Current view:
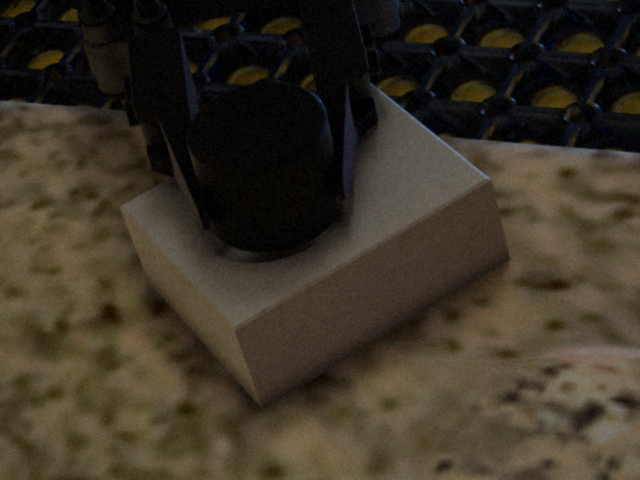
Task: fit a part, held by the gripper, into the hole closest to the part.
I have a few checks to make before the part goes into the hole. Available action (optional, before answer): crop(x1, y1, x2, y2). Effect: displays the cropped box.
crop(120, 40, 420, 340)
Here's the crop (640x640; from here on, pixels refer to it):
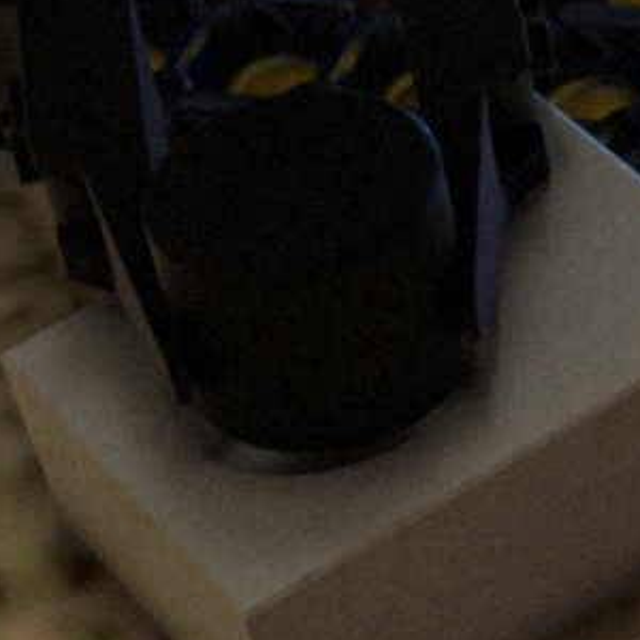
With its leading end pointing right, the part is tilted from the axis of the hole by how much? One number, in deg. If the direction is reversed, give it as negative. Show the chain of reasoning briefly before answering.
Leading end at [332, 353]
20 mm back along its center line: [296, 206]
If it were straight, that would be at [284, 208]
The difference has a component of 12.1 px right
At about 9.8 px/mm, that's 12.1 / 9.8 = 1.2 mm
Its top leans asin(1.2 / 20) = 3° that way, so its leading end points left
Final answer: -3
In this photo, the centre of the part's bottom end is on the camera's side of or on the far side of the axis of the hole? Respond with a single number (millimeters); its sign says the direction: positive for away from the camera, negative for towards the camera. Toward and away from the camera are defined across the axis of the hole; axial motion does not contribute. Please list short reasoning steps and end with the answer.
Leading end at [332, 353], hole at [325, 360]
Gap along the axis ≈ 2.3 mm
Pushed straight in, it lands at [337, 370]
Its miss has a component of 13.2 px towards the camera
Scale that way ≈ 5.9 px/mm
Offset = 13.2 / 5.9 = 2.2 mm
Final answer: -2.2
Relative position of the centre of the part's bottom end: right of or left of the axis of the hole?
Right
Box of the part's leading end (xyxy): [188, 259, 476, 452]
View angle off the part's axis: 51 deg
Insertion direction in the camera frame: [0.23, 0.73, 0.64]
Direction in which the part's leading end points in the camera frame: [0.17, 0.74, 0.65]
